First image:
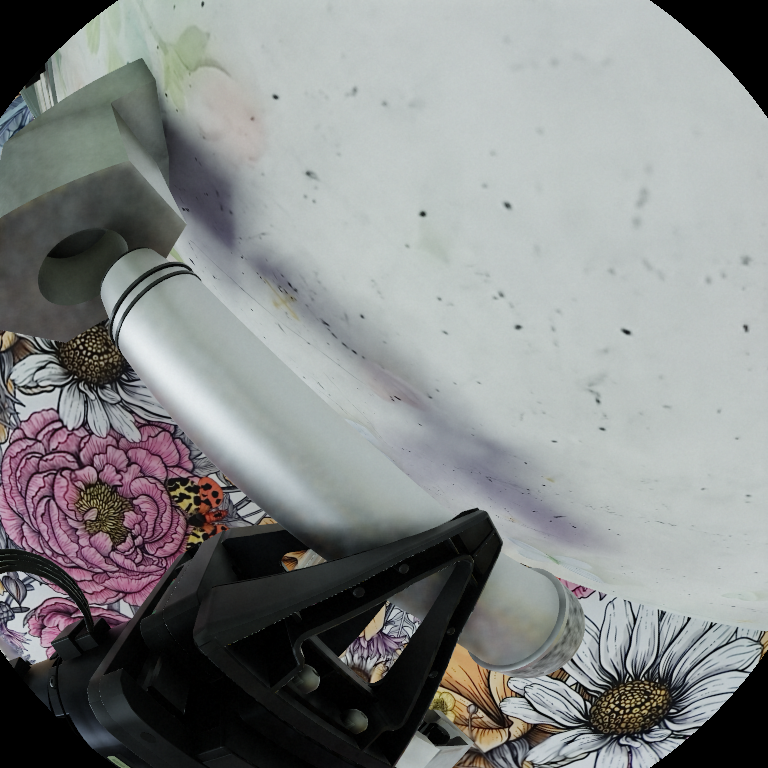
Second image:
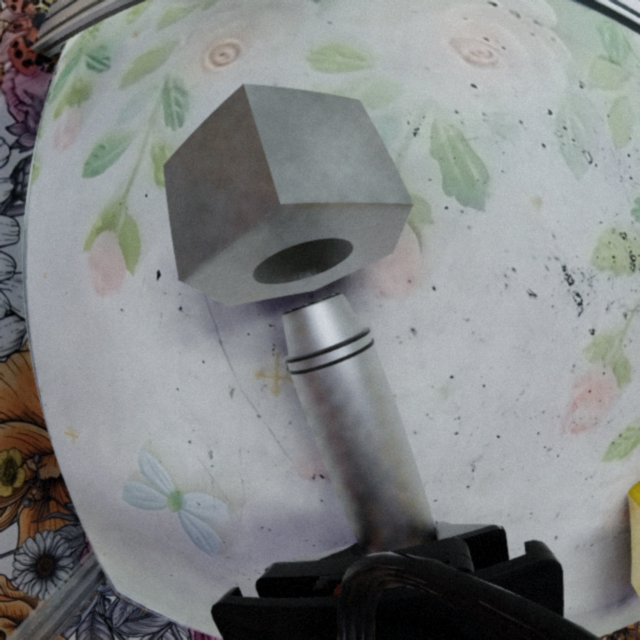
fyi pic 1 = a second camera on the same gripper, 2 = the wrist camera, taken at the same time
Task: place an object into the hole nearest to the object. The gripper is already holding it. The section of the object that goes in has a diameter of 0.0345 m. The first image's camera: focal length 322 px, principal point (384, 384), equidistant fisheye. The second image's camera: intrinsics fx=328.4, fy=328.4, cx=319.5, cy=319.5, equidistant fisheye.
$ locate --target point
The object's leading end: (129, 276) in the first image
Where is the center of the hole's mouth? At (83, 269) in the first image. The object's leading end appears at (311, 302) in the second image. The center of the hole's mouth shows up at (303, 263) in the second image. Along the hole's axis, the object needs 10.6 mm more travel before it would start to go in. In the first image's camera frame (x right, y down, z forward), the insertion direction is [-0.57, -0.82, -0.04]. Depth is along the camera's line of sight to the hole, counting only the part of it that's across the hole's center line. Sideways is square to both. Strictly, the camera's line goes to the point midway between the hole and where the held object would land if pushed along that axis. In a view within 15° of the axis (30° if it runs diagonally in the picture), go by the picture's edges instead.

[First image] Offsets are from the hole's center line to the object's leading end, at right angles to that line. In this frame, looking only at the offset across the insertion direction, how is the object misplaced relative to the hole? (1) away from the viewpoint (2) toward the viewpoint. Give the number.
1

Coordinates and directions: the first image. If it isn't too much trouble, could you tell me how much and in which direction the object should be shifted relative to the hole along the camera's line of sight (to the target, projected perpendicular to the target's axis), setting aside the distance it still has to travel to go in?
2.1 mm toward the camera

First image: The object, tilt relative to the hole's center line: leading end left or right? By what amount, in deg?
Left, 12 deg

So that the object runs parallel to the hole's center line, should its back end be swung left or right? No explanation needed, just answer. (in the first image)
Left
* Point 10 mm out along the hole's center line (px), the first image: (90, 290)
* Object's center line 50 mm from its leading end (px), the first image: (217, 380)
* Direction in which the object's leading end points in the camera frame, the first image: [-0.71, -0.69, -0.13]
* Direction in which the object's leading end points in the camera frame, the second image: [-0.34, -0.94, -0.05]
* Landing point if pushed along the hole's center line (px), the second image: (303, 276)
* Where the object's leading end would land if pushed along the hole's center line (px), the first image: (121, 255)

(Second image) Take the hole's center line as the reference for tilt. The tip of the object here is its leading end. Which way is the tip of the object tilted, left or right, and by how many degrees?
Left, 3 degrees

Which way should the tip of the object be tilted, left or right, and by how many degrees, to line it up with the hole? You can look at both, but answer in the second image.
Right, 3 degrees
